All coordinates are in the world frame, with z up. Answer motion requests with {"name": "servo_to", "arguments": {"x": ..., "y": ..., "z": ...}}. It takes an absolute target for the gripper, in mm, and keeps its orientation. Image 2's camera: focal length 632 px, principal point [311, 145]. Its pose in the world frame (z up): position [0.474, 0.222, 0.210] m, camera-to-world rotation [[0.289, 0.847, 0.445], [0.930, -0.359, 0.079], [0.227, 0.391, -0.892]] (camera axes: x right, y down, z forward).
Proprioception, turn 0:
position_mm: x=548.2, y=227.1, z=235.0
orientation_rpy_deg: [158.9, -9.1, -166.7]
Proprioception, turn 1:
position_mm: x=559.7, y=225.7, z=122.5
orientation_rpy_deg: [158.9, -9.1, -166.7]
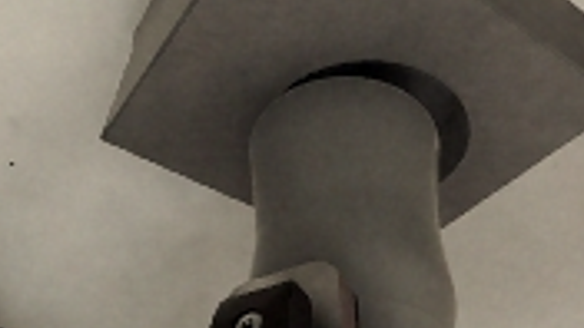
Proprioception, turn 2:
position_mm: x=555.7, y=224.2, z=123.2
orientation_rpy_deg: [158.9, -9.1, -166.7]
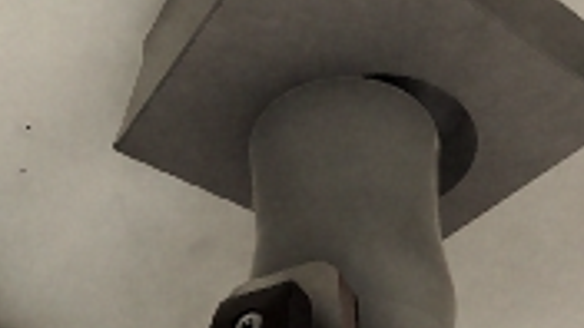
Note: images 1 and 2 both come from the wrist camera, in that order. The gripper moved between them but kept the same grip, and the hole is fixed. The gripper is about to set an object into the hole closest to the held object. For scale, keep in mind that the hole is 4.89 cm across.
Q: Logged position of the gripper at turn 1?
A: x=559.7, y=225.7, z=122.5
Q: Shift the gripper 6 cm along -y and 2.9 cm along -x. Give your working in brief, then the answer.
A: Now at x=555.7, y=224.2, z=123.2
Move by x=-29.0, y=-60.0, z=0.0
x: 555.7 - 29.0 = 526.7
y: 224.2 - 60.0 = 164.2
z: 123.2 + 0.0 = 123.2
So: {"name": "servo_to", "arguments": {"x": 526.7, "y": 164.2, "z": 123.2}}
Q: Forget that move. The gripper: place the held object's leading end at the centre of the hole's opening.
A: {"name": "servo_to", "arguments": {"x": 558.8, "y": 231.5, "z": 122.4}}
